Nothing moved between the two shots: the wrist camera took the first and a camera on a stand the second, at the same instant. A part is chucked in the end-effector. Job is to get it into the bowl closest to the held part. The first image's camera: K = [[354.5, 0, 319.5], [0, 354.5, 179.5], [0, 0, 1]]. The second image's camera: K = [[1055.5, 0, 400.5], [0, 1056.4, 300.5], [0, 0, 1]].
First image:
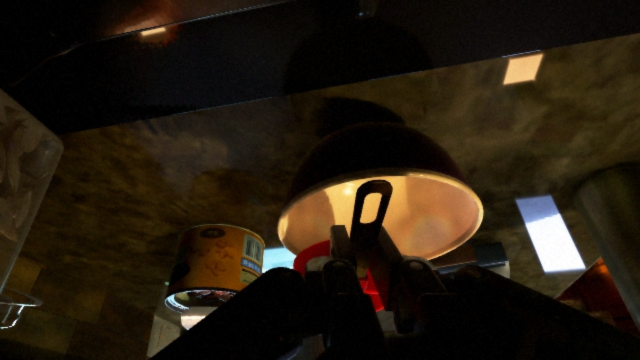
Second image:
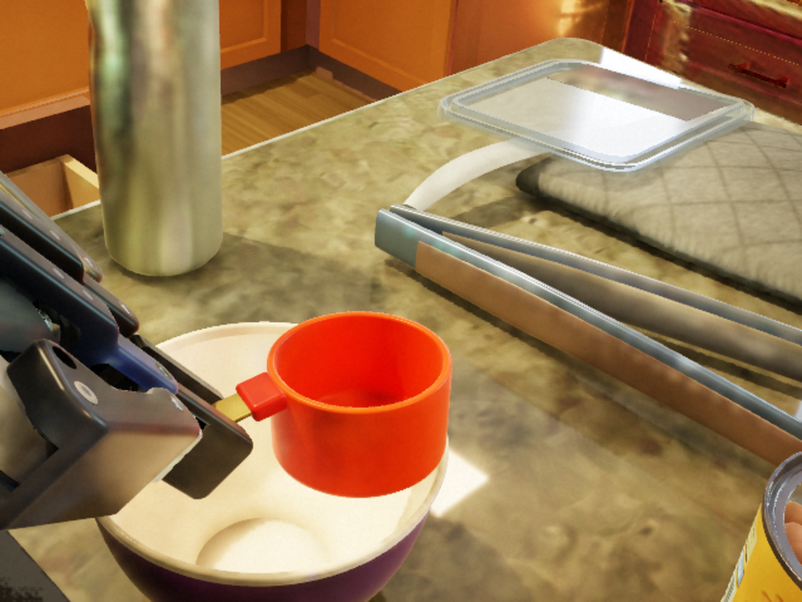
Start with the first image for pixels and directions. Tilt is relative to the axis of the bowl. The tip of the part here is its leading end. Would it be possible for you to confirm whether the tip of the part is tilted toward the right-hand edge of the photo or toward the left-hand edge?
It is tilted toward the left-hand edge.

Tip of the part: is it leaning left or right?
Left.

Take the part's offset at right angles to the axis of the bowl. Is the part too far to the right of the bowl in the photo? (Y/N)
N

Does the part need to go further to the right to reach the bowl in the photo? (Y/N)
Y

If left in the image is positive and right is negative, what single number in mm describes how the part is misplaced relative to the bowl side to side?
+25.7 mm

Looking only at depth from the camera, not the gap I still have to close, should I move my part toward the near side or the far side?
Toward the near side.

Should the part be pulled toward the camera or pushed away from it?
pulled
